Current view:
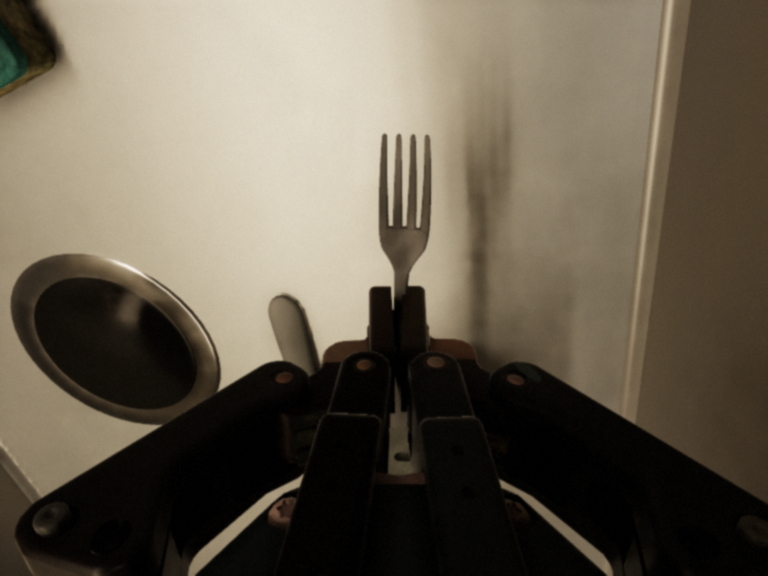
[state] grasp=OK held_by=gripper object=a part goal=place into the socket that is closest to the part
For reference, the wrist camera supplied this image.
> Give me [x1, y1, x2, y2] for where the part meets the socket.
[360, 370, 460, 470]
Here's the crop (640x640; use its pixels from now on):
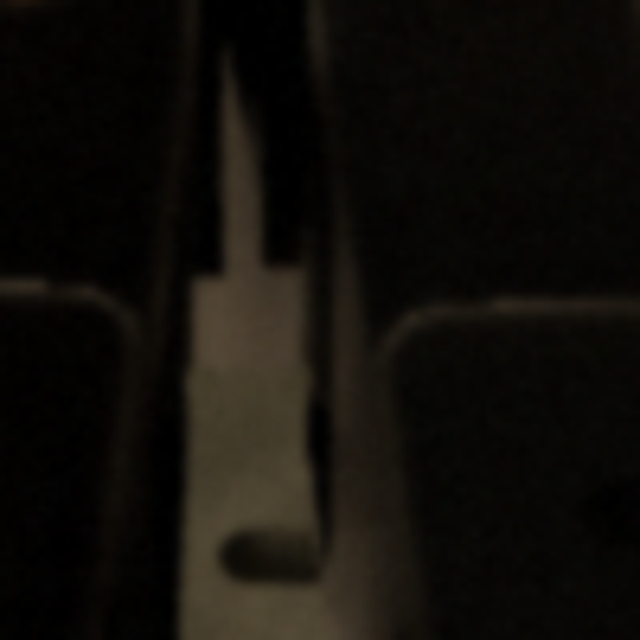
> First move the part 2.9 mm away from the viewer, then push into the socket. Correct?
No. That move goes the wrong way. Tilt the part's rear end 10° to the left and 2° toward the viewer, pivoting on its leading end. Shift the part 2.9 mm toward the viewer. Then push it straight in.
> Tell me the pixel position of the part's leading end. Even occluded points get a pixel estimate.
[248, 365]
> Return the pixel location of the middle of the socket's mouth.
[287, 556]
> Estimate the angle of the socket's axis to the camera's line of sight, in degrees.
41°
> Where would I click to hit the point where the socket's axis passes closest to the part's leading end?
[256, 404]
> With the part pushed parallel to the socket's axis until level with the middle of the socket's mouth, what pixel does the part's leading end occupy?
[278, 517]
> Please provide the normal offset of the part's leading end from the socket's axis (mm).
2.9 mm
